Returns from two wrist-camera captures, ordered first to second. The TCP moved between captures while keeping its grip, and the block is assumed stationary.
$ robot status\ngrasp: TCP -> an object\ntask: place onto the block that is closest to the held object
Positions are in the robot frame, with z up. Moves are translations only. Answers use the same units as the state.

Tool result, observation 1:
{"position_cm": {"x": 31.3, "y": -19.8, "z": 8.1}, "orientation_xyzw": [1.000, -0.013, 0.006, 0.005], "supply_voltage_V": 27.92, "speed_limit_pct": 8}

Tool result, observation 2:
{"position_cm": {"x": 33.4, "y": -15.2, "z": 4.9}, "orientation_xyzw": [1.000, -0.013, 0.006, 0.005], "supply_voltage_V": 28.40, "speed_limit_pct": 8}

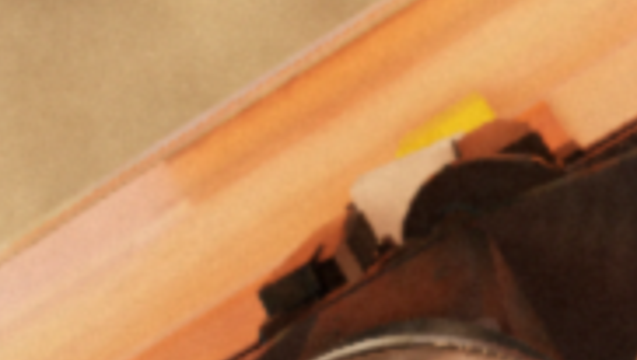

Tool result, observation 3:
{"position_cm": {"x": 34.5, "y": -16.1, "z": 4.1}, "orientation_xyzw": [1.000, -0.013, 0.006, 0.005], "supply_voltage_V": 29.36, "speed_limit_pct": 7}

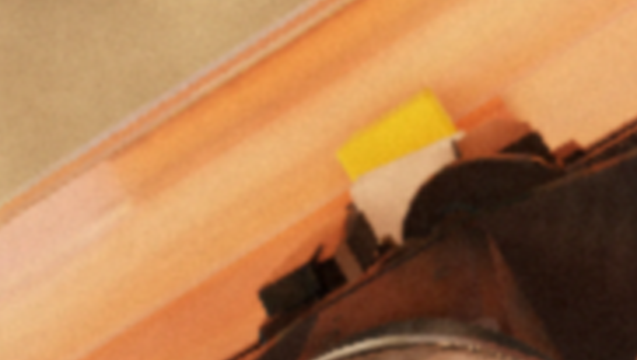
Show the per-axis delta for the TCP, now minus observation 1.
{"x": 3.2, "y": 3.7, "z": -4.0}
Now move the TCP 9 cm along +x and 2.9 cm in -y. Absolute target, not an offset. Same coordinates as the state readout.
{"x": 43.5, "y": -19.0, "z": 4.1}
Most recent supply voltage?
29.36 V
